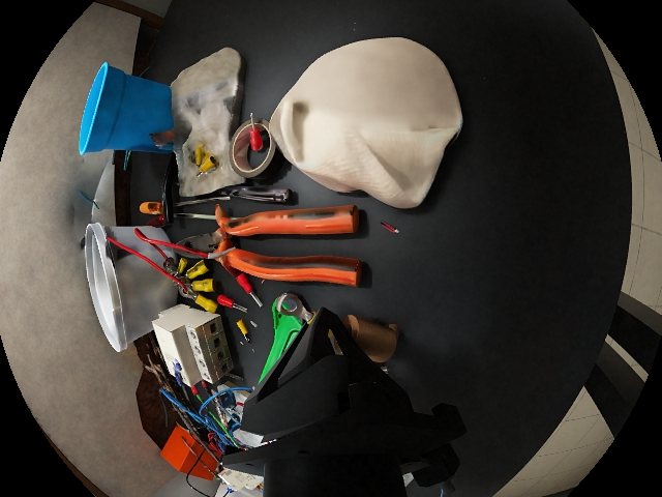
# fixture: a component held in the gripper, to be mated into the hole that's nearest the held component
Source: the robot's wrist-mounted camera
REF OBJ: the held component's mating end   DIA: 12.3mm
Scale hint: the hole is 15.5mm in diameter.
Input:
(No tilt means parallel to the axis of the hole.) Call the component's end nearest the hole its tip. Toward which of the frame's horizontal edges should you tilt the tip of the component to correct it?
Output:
Toward the top edge
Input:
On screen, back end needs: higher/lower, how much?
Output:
Lower, 9.2°
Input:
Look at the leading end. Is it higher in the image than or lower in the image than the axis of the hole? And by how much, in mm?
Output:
0.5 mm higher
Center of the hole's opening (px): (345, 334)
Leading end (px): (332, 329)
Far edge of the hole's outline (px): (339, 332)
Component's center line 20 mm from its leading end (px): (309, 316)
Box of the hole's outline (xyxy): [338, 323, 351, 344]
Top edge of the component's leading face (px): (336, 321)
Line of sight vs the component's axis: 60.2°
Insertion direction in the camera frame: [0.84, 0.42, 0.36]
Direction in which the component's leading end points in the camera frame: [0.76, 0.56, 0.32]
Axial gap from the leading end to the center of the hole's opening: 9.4 mm
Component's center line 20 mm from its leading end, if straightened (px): (307, 321)
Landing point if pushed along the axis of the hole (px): (343, 332)
